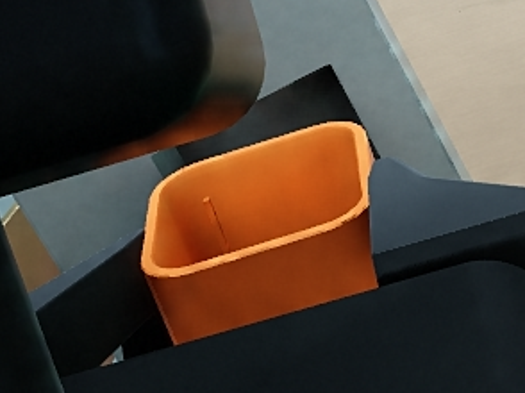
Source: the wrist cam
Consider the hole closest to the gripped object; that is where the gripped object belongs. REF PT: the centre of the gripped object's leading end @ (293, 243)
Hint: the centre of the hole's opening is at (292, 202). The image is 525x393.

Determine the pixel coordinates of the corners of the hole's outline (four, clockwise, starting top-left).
(149, 155), (329, 62), (430, 246), (256, 334)
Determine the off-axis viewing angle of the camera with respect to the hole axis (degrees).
22
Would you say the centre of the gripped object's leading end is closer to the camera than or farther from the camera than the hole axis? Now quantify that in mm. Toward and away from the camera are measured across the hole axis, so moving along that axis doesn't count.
2 mm closer
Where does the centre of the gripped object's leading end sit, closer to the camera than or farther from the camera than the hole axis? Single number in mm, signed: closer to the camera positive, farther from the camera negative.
2
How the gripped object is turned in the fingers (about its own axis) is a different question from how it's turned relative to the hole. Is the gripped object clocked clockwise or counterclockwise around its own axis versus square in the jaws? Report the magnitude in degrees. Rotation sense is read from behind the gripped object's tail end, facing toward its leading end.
1° counterclockwise
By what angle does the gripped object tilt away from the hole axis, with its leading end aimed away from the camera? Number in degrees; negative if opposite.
-5
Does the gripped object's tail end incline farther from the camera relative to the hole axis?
Yes
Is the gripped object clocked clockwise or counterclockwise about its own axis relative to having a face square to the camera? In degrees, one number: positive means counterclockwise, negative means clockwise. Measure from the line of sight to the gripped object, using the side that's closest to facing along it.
16
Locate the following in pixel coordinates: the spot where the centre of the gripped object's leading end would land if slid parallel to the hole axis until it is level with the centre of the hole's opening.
(291, 190)
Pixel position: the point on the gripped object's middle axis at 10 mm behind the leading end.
(295, 277)
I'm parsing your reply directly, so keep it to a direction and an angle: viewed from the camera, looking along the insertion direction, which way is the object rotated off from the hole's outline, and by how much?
clockwise 10°
